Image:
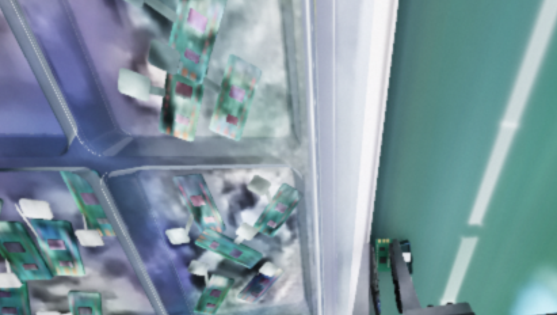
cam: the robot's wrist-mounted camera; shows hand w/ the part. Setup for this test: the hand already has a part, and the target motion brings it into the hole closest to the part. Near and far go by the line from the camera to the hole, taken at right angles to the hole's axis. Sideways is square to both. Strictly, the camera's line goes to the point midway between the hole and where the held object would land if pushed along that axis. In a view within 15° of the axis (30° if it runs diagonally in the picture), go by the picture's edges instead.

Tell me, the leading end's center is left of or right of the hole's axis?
Left
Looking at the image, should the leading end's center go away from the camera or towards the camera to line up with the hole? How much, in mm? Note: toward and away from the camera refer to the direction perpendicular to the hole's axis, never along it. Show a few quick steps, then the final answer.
Leading end at (383, 255), hole at (402, 261)
Gap along the axis ≈ 9.1 mm
Pushed straight in, it lands at (379, 247)
Its miss has a component of 23.6 px towards the camera
Scale that way ≈ 1.01 px/mm
Offset = 23.6 / 1.01 = 23.4 mm
So: 23.4 mm away
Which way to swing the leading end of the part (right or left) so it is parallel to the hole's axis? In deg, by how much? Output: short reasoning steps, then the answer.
Leading end at (383, 255)
10 mm back along its center line: (384, 265)
If it were straight, that would be at (387, 264)
The difference has a component of 3.4 px left
At about 1.54 px/mm, that's 3.4 / 1.54 = 2.2 mm
Its tail end leans asin(2.2 / 10) = 13° that way, so its leading end points right
So: 13° left
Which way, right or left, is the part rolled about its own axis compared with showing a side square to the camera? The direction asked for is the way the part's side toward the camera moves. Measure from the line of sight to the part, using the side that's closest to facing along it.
Right
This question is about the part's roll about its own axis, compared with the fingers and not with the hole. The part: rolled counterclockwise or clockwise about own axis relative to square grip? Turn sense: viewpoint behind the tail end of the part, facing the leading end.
Clockwise
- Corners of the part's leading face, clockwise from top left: (375, 238), (392, 238), (390, 270), (374, 270)
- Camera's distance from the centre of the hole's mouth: 20.8 cm
